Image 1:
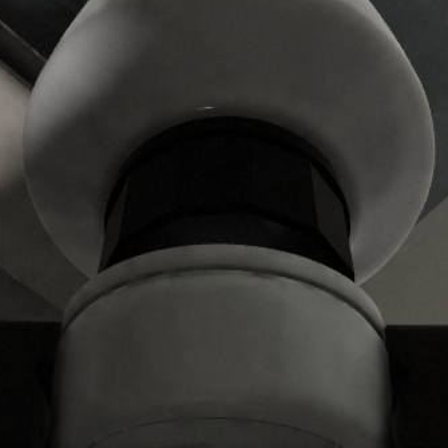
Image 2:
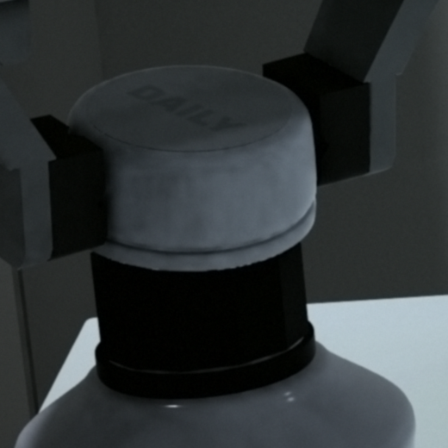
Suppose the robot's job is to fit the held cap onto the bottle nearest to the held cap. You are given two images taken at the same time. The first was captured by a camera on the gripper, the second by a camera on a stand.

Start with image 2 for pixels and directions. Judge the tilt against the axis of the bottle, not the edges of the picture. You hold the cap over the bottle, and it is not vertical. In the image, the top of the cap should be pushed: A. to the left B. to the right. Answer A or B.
A
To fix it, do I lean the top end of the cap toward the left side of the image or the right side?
Left side
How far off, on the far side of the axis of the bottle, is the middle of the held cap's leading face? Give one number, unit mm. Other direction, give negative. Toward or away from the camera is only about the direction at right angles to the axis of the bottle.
-0.3
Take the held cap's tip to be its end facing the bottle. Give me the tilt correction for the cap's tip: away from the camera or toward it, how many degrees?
Toward the camera, 11.6°
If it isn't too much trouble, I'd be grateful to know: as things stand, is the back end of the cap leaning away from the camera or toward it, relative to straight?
Toward
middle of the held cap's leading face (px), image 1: [223, 340]
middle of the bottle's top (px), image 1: [226, 308]
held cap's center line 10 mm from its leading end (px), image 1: [221, 412]
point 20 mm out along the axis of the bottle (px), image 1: [224, 431]
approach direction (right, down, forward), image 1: [0.01, -0.60, 0.80]
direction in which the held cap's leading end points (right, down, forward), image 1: [0.02, -0.76, 0.65]
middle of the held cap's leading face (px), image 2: [189, 214]
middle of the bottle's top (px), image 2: [195, 248]
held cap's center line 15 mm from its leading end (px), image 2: [189, 129]
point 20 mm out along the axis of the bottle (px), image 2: [182, 128]
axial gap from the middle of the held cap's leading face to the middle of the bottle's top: 5.7 mm
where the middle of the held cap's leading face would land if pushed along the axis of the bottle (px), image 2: [193, 249]
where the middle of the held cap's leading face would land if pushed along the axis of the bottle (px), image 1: [223, 308]
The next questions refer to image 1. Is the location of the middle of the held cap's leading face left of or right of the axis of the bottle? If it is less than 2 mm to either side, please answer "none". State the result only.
none
